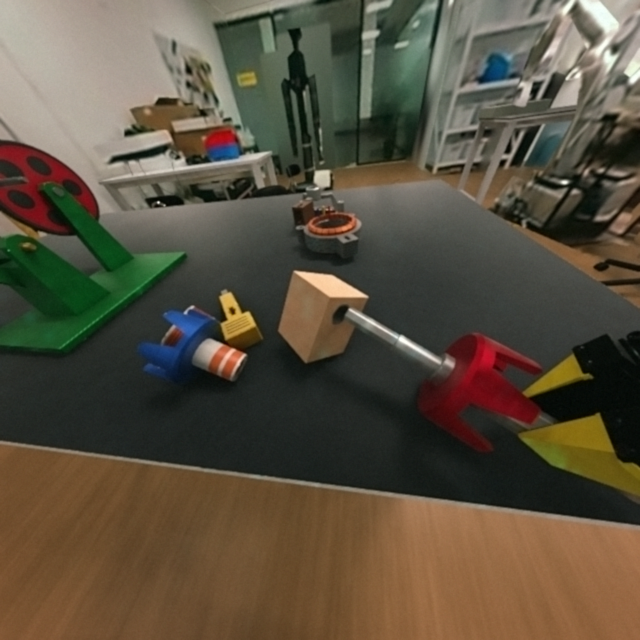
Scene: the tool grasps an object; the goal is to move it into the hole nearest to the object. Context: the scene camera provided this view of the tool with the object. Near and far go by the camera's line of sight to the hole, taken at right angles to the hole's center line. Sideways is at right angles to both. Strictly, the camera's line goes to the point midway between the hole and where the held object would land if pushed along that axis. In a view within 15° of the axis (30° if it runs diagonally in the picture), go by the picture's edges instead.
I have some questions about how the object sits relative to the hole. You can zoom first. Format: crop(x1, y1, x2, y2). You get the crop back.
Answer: crop(310, 280, 410, 380)
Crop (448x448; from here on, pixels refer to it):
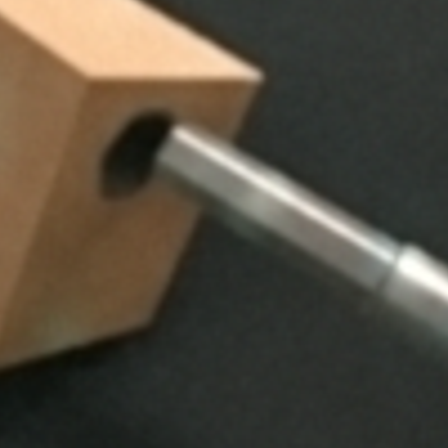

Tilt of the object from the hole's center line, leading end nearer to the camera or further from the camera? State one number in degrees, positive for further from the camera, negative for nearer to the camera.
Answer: -20

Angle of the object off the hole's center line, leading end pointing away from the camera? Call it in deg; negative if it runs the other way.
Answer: -20
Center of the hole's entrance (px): (137, 154)
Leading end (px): (166, 148)
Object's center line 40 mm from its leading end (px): (396, 287)
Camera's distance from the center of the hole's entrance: 14.2 cm
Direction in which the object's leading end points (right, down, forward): [-0.80, -0.52, 0.31]
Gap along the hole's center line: 4.4 mm
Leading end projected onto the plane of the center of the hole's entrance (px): (148, 135)
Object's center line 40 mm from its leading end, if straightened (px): (374, 299)
